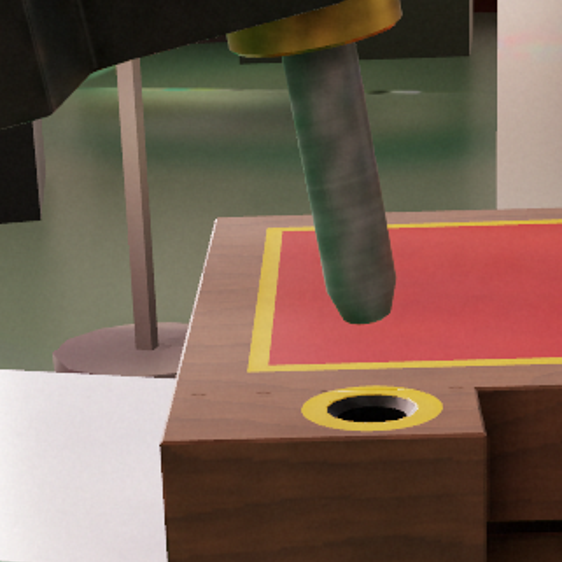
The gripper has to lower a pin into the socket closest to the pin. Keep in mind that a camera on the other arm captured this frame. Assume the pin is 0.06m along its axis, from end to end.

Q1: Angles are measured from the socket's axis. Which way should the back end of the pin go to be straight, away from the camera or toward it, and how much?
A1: Away from the camera, 3 degrees.
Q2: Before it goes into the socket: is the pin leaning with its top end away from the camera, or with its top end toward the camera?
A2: toward
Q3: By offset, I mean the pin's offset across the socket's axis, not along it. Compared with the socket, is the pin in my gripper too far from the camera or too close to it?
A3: It's too close to the camera.
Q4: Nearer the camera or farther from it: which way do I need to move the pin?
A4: Farther from it.
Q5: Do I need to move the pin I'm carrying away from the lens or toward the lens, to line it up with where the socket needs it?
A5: I need to move it away from the lens.
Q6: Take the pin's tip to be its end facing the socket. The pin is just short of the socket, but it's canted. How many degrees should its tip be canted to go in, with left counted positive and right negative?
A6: +9°
